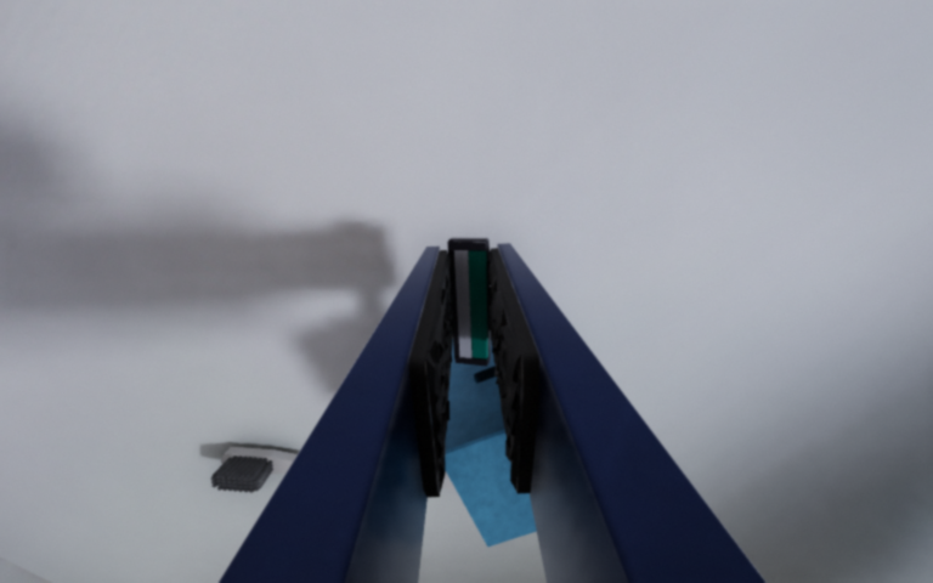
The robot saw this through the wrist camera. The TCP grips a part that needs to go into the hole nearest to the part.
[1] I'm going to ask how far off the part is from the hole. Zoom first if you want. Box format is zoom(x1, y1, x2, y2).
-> zoom(330, 230, 530, 430)
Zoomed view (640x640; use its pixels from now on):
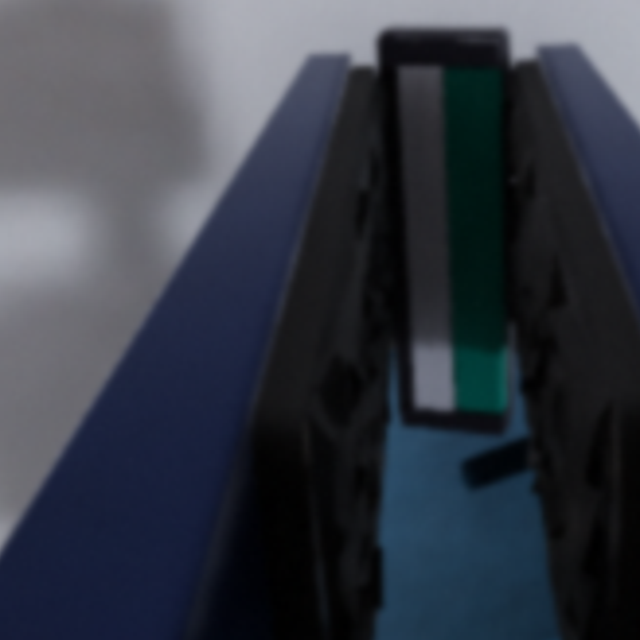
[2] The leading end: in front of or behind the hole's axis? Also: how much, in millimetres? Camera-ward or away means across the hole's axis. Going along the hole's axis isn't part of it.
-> 0.1 mm in front
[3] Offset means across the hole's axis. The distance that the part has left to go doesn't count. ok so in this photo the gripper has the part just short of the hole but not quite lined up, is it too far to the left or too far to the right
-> too far to the left
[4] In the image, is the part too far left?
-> Yes
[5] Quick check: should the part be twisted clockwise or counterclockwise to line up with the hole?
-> counterclockwise
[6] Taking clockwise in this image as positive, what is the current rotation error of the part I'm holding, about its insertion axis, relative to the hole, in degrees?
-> +16°
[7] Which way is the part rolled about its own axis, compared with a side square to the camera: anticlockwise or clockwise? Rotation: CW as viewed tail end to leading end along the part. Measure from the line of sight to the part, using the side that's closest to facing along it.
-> clockwise
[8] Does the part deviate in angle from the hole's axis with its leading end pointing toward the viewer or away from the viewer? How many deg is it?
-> 8° away
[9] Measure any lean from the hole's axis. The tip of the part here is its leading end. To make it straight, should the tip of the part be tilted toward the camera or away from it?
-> The tip should be tilted 8° toward the camera.
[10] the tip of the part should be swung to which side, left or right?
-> right
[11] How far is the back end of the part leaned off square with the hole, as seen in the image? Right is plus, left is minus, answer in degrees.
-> 19°
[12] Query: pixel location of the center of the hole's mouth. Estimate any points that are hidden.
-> (519, 455)
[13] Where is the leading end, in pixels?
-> (455, 420)
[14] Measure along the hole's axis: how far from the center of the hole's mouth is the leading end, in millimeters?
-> 6.5 mm
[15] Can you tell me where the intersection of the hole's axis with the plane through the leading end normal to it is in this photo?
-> (495, 401)
